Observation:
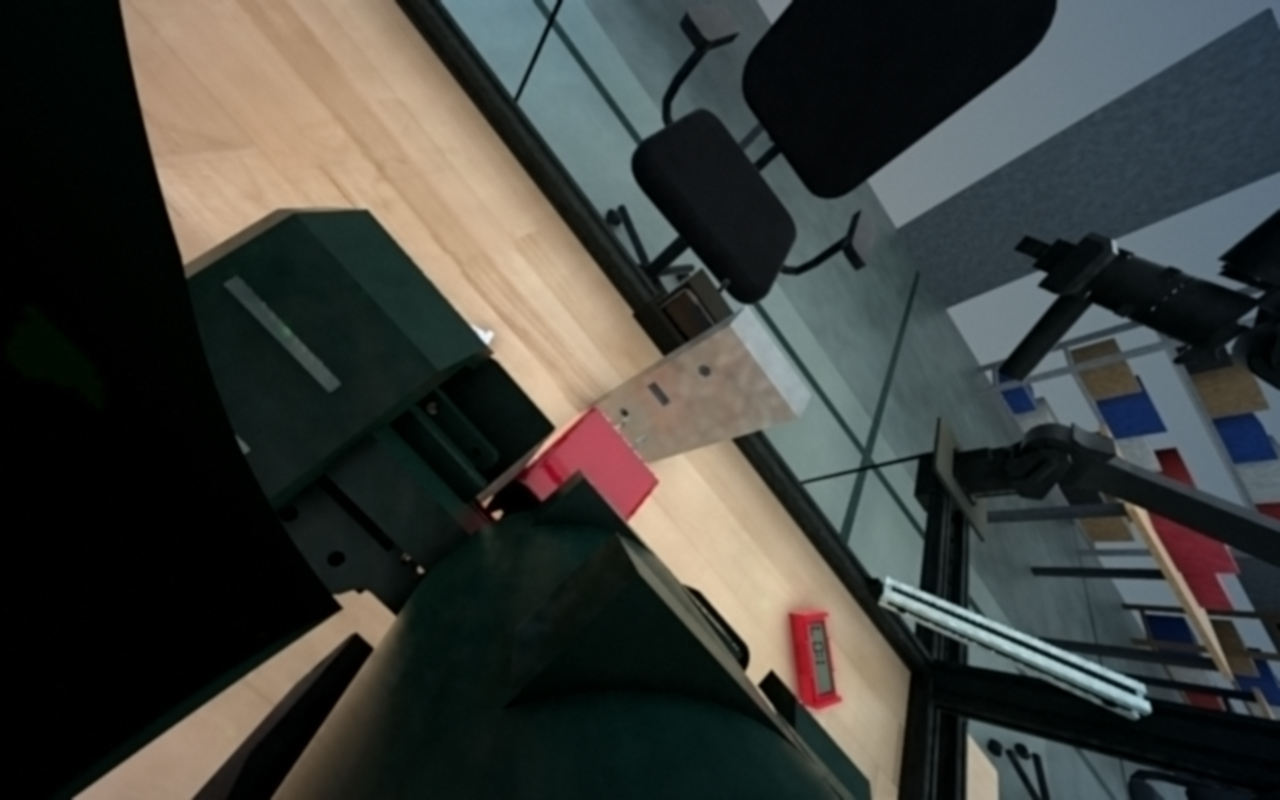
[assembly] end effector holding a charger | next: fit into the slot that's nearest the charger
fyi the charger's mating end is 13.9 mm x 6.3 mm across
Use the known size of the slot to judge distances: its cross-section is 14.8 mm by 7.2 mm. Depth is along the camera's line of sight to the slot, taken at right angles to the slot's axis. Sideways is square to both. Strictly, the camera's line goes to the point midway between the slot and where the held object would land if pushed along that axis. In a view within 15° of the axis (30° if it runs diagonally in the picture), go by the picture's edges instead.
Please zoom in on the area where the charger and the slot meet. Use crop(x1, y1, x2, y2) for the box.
crop(550, 340, 710, 500)
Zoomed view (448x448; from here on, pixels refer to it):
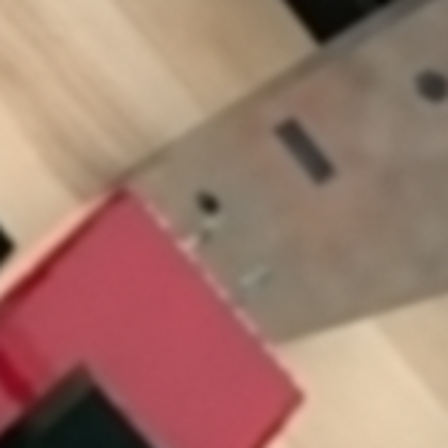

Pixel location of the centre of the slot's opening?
(305, 152)

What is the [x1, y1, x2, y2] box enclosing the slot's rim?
[270, 116, 340, 186]

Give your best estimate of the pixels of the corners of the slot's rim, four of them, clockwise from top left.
(270, 128), (293, 116), (340, 176), (317, 186)

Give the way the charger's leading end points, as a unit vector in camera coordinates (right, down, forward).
[0.59, -0.60, 0.54]

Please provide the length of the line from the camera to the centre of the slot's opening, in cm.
20.9 cm

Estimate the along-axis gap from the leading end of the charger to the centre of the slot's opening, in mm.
24.4 mm

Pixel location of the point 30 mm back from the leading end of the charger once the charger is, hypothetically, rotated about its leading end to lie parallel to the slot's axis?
(141, 358)

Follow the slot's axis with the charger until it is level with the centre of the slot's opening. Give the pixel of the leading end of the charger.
(308, 168)

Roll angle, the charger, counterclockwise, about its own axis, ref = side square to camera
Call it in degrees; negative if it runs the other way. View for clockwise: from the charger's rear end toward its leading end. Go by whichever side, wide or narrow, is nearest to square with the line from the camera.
-14

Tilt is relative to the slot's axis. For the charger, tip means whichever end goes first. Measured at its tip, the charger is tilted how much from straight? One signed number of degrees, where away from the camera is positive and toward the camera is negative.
-6°

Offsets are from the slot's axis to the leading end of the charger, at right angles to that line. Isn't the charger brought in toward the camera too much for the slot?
No

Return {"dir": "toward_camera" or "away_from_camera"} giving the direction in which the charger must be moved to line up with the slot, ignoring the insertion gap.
{"dir": "toward_camera"}
